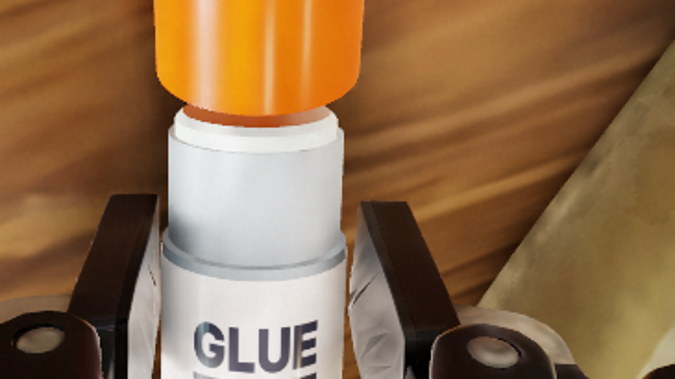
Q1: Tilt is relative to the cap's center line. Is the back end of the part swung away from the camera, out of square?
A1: No
